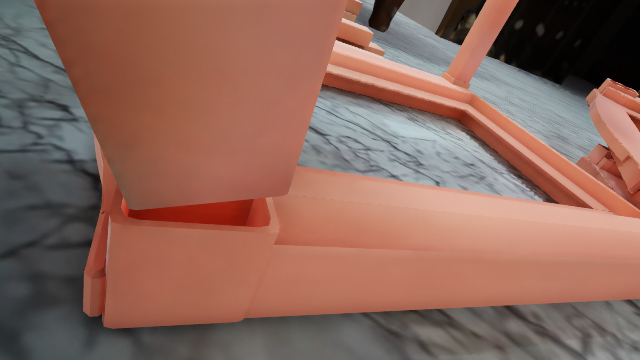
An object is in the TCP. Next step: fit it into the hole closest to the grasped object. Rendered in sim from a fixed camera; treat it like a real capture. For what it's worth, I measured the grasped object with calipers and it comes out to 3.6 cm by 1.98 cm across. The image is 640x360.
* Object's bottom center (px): (210, 166)
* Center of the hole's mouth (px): (201, 197)
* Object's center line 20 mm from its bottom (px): (207, 110)
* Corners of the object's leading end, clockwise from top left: (128, 137), (276, 132), (290, 195), (126, 211)
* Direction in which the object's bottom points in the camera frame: [-0.23, 0.53, 0.82]
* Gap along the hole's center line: 12.6 mm
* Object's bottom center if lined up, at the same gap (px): (210, 159)
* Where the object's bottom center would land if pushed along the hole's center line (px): (200, 206)
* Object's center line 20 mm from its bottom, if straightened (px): (228, 91)
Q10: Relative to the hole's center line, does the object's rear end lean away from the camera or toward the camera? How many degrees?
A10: 23° toward
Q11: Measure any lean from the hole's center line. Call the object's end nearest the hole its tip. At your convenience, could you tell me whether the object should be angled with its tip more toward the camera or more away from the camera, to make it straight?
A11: Toward
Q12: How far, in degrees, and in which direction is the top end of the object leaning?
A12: 8° to the left
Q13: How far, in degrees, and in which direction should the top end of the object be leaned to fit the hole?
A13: 8° to the right
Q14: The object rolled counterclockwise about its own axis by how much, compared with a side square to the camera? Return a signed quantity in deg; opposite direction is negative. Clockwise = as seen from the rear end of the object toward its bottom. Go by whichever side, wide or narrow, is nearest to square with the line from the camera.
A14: 3
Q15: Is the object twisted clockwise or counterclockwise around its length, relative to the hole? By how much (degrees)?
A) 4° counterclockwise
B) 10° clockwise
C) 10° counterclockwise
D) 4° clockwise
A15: A
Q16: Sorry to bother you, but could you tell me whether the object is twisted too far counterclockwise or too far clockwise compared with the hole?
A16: Counterclockwise
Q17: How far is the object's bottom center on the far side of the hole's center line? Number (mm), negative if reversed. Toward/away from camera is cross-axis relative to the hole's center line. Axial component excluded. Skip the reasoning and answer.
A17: -3.3
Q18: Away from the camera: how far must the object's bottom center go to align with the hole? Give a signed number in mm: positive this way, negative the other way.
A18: 3.3
